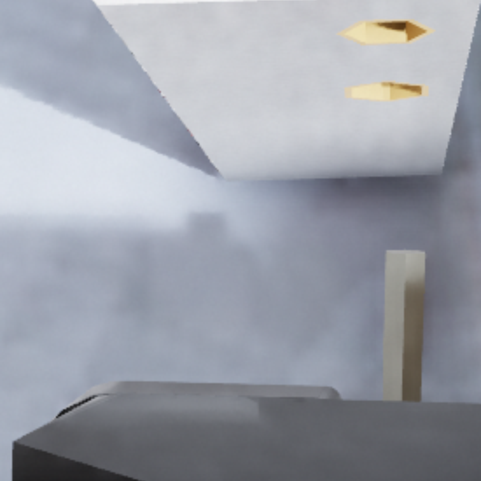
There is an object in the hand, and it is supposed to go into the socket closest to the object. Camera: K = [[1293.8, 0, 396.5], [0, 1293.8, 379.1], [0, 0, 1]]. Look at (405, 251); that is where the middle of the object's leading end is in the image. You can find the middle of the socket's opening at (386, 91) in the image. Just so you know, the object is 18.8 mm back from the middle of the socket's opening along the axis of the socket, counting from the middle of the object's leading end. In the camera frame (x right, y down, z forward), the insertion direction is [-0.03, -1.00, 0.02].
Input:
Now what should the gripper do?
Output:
Tilt the object's rear end 4 deg right and 12 deg toward the camera, pivoting on its leading end. Move the object 1.7 mm left and 1.7 mm toward the camera. Then push it straight in.

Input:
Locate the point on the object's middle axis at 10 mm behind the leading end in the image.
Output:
(402, 334)

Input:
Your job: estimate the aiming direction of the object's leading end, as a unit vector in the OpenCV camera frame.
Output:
[0.04, -0.98, -0.19]

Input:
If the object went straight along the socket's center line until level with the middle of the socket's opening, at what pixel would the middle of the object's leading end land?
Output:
(400, 94)

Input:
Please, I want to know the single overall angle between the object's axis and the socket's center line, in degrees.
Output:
13 deg
